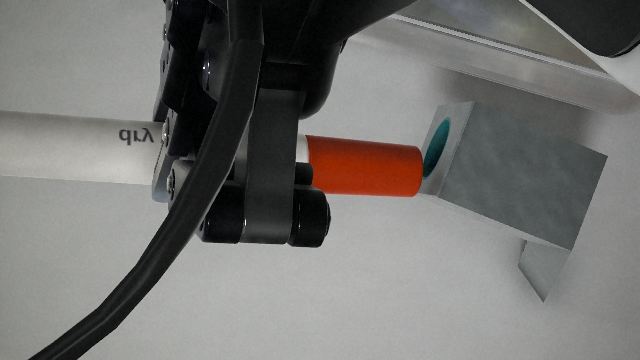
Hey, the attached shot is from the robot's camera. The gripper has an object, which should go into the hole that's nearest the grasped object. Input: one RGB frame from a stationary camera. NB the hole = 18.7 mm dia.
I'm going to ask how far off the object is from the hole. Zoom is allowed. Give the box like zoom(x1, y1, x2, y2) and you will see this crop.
zoom(300, 120, 490, 310)
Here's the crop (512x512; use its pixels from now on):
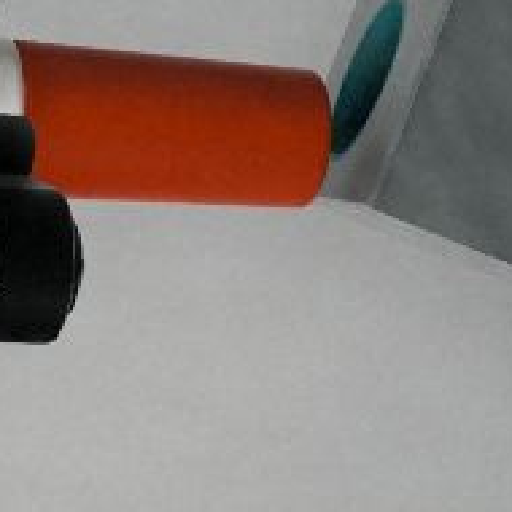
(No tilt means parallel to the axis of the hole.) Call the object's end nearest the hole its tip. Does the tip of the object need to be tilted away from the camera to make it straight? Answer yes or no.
no
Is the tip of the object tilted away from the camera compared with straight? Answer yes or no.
yes
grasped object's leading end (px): (309, 139)
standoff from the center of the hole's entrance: 5 mm
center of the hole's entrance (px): (365, 77)
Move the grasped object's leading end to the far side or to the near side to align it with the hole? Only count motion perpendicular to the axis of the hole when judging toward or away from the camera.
far side
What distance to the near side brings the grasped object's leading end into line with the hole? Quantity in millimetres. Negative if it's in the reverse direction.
-9
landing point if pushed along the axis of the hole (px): (353, 156)
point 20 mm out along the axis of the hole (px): (203, 11)
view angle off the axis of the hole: 77°
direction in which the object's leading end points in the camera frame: [0.96, 0.06, 0.28]
